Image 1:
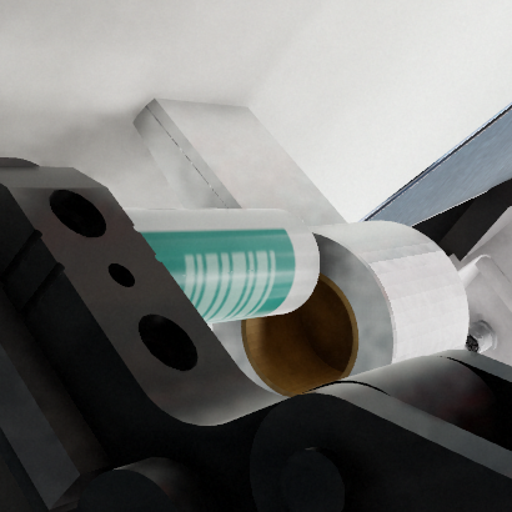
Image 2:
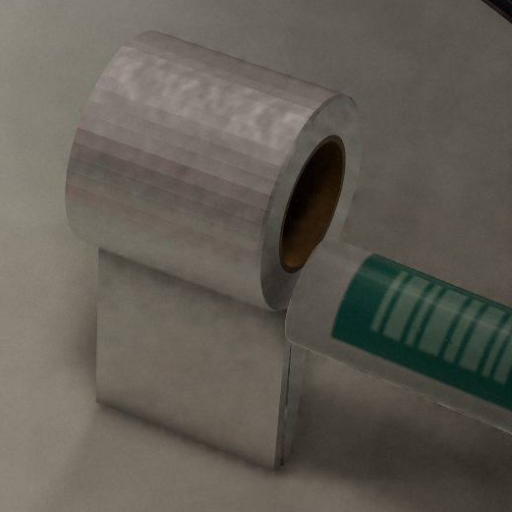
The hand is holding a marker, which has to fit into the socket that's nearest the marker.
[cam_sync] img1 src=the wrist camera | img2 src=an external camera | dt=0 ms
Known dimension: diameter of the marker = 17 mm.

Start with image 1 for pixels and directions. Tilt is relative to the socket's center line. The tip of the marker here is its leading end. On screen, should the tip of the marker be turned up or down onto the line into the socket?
up

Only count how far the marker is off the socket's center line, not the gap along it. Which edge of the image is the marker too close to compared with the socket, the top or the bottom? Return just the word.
top

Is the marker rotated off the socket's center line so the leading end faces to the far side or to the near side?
near side

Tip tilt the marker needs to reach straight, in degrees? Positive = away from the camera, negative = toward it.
+3°
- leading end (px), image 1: (275, 261)
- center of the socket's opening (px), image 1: (297, 333)
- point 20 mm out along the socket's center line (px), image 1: (232, 350)
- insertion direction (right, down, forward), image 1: [0.57, 0.01, 0.82]
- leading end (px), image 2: (309, 288)
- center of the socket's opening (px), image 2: (312, 204)
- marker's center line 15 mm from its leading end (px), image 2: (400, 325)
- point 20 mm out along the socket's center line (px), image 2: (435, 247)
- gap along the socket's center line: 3 mm
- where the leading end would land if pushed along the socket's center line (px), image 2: (288, 281)
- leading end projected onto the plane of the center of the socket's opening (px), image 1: (286, 259)

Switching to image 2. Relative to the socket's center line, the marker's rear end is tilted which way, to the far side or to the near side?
far side

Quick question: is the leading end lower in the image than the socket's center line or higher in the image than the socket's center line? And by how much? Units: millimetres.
12 mm lower

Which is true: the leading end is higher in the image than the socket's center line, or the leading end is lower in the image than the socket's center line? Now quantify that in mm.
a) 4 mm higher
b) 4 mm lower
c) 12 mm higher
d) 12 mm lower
d
